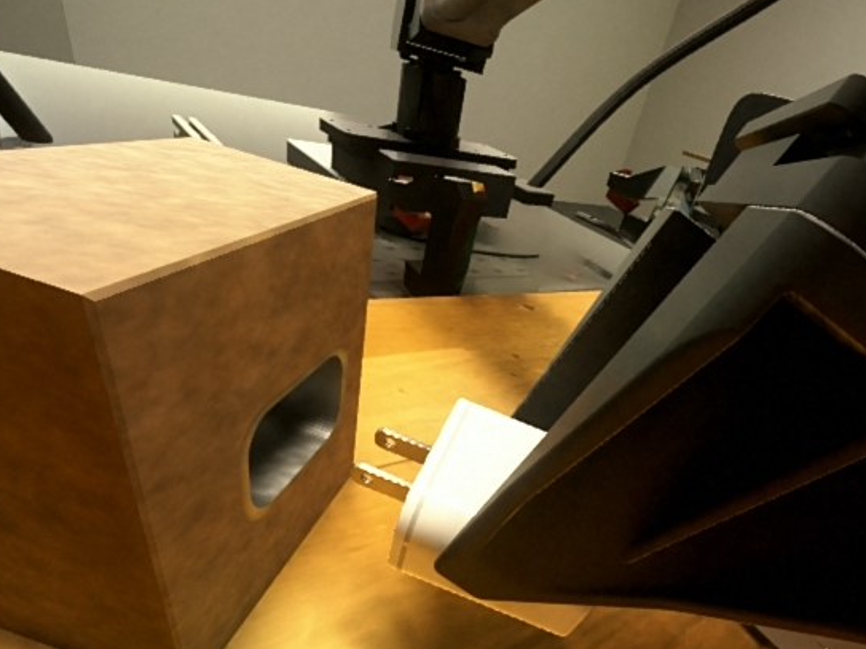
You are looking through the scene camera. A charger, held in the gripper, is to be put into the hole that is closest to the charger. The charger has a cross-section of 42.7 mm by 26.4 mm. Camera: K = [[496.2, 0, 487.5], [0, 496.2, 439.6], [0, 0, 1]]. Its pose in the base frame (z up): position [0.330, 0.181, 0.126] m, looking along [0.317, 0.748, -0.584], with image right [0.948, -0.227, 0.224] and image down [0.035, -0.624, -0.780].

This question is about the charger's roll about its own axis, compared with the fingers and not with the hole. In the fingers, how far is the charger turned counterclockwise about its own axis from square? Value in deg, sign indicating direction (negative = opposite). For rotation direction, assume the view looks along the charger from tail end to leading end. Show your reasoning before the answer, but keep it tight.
Across its leading end, its midline runs from [350, 472] to [376, 433]
Square in the fingers, that would run from [351, 466] to [375, 439]
So it's rolled about 16° counterclockwise
Answer: 16
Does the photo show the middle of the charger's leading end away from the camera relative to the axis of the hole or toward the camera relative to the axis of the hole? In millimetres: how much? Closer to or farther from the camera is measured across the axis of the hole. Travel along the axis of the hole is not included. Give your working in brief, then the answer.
Leading end at [364, 451], hole at [302, 427]
Gap along the axis ≈ 18.5 mm
Pushed straight in, it lands at [292, 428]
Its miss has a component of 8.9 px toward the camera
Scale that way ≈ 1.7 px/mm
Offset = 8.9 / 1.7 = 5.2 mm
Answer: Toward, 5.2 mm
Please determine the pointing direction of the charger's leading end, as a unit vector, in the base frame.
[-0.89, 0.45, 0.08]
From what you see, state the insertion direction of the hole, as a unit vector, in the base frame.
[-0.90, 0.44, 0.00]
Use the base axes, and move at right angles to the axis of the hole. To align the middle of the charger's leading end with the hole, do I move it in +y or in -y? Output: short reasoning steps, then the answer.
Move down in the image ≈ -1.0 mm, along [-0.29, -0.59, -0.75]
Move away from the camera ≈ 5.2 mm, along [0.33, 0.67, -0.66]
y: -1.0 × -0.59 + 5.2 × 0.67 = 4.1 mm
Answer: +y
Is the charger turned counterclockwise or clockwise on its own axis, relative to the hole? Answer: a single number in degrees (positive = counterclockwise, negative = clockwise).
9
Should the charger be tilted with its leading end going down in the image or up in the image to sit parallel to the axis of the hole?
Down
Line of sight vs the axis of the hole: 67°
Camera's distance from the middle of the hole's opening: 13.3 cm
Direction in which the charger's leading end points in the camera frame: [-0.93, -0.37, 0.01]
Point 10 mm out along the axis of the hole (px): [339, 439]
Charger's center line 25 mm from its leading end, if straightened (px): [463, 484]
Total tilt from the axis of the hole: 4°
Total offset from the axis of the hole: 5.3 mm
